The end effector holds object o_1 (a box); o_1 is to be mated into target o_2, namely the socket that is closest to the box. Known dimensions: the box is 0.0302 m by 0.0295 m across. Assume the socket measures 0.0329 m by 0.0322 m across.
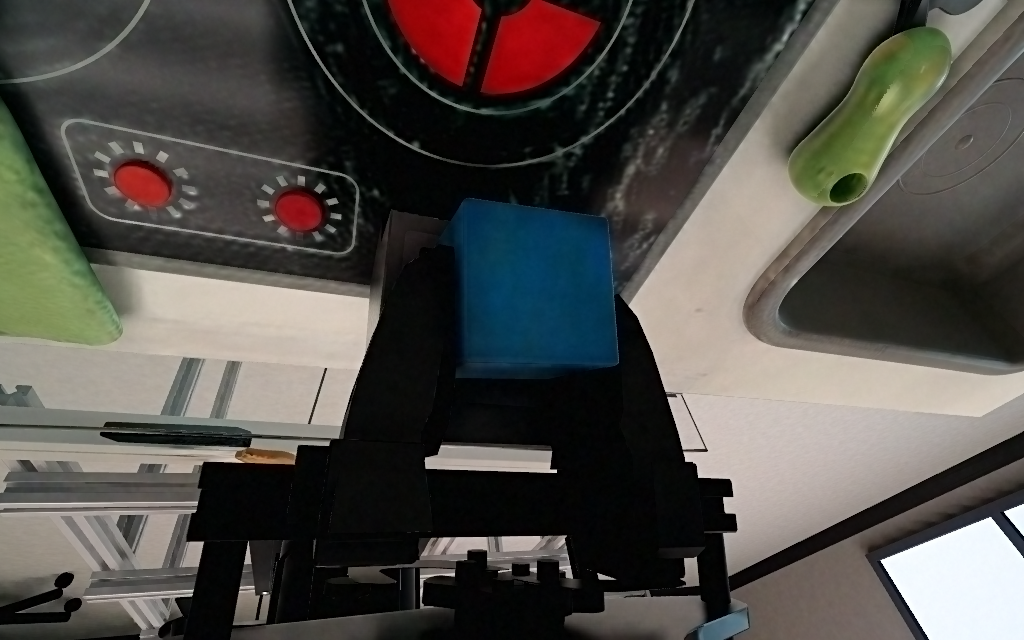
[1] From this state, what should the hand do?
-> Twist the box 4 deg clockwise, as seen from its rear end. Move the box 1.6 mm left. Then guide it straight in.

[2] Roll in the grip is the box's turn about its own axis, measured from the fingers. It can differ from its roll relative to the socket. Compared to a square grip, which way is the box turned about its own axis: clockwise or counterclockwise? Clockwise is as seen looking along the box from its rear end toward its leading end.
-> Counterclockwise
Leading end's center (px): [491, 317]
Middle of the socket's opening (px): [482, 320]
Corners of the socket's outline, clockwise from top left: [419, 246], [545, 268], [542, 392], [407, 382]
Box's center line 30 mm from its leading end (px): [543, 283]
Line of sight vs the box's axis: 22 deg
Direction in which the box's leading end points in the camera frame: [-0.36, 0.20, 0.91]
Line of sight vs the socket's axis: 21 deg
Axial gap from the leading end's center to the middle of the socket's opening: 2.2 mm
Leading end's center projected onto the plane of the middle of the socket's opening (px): [488, 319]
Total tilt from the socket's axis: 0 deg
